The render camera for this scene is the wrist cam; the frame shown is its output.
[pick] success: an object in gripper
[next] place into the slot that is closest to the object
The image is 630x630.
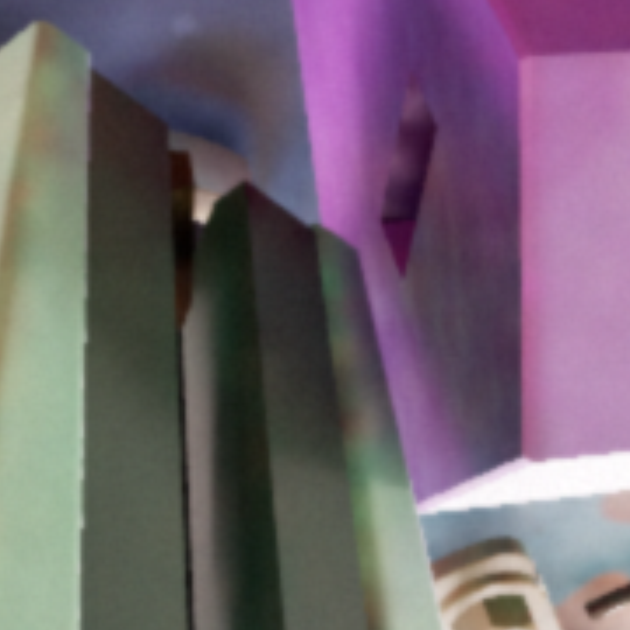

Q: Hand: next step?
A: Tilt the object's tail end 6° toward the viewer, pivoting on its leading end. Twist it 4° clockwise, as seen from its tail end. Shift the object 3.3 mm toward the top of the picture and 8.3 mm toward the viewer. Then slide it straight in.

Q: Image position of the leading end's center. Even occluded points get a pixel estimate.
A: (190,241)

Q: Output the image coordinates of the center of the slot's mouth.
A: (406,176)

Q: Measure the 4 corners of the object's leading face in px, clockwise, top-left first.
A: (187,145), (195,191), (192,335), (185,287)

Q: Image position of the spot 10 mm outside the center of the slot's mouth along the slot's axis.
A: (266,185)

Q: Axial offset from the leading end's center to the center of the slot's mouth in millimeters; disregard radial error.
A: 13.8 mm

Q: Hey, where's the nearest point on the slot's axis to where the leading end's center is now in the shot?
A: (211,189)

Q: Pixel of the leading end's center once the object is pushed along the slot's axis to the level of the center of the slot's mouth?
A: (375,227)
